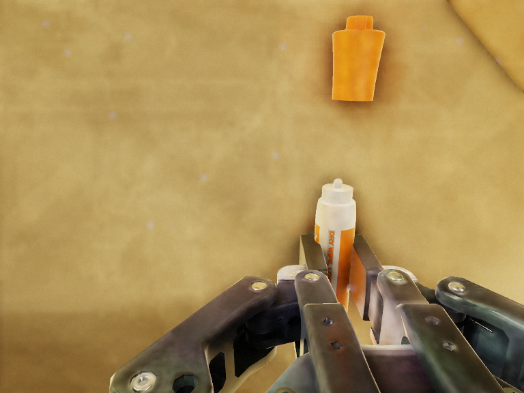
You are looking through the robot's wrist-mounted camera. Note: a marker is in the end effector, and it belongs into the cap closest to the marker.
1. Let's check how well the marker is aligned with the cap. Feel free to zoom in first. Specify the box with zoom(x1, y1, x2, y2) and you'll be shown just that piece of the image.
zoom(220, 50, 490, 320)
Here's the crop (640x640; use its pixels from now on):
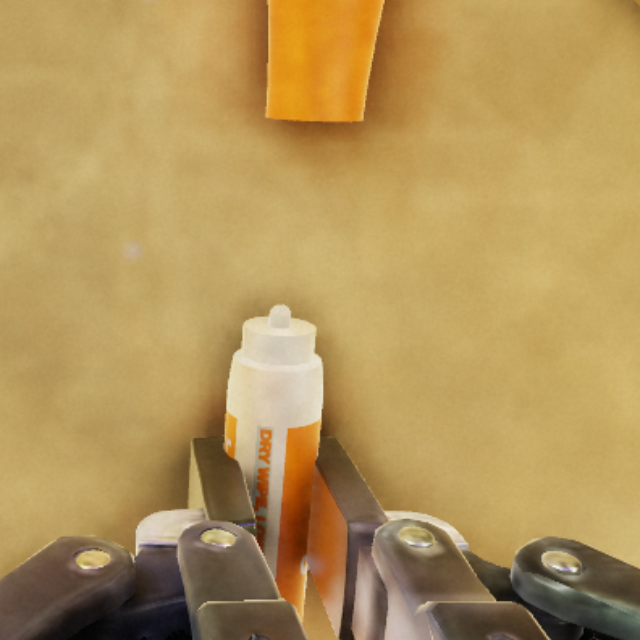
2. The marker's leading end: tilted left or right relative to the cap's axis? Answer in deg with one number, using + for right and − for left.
-1.1
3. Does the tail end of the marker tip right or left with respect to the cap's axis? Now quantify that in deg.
1.1° right
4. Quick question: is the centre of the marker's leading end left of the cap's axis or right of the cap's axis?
left
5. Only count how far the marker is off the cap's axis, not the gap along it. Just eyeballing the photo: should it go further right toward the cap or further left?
It should go further right.
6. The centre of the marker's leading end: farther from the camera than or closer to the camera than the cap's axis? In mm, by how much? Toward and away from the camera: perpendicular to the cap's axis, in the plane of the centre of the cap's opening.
Unclear from this view: somewhere between 15 mm closer and 4 mm farther. I'd look again from closer, or from another side.
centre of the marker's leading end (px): (281, 304)
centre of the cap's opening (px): (313, 118)
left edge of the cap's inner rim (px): (270, 116)
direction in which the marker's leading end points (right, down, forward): [0.01, -0.95, -0.31]
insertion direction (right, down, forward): [0.02, -0.95, -0.32]
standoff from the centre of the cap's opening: 32 mm
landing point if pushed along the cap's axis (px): (298, 117)
